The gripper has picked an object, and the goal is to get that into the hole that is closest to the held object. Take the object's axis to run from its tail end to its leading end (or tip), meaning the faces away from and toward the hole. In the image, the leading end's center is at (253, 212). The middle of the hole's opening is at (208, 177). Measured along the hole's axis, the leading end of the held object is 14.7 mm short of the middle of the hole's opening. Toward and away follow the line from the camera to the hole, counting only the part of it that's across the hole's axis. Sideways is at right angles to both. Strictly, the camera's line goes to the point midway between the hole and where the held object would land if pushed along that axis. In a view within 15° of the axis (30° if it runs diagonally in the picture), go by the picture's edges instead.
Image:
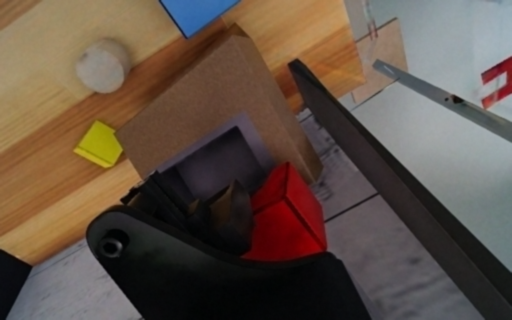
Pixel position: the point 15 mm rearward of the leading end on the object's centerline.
(249, 232)

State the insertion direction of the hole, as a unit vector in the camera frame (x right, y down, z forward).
[0.36, -0.30, 0.88]

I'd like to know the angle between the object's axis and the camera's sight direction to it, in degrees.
36

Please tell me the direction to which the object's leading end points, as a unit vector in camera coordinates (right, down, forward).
[0.14, -0.42, 0.90]

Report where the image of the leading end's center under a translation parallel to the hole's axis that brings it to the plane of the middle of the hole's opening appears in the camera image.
(263, 200)

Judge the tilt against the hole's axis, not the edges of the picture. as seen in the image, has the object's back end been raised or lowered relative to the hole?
it's been lowered.

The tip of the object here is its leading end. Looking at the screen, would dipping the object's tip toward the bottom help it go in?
Yes

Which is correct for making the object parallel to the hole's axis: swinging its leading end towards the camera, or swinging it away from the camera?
Towards

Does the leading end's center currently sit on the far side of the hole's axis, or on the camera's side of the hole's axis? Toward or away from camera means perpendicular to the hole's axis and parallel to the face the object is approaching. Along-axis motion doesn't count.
Camera's side

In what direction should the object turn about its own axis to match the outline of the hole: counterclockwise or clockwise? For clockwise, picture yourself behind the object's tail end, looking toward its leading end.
Clockwise

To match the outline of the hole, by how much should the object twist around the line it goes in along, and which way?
Clockwise, 2°.
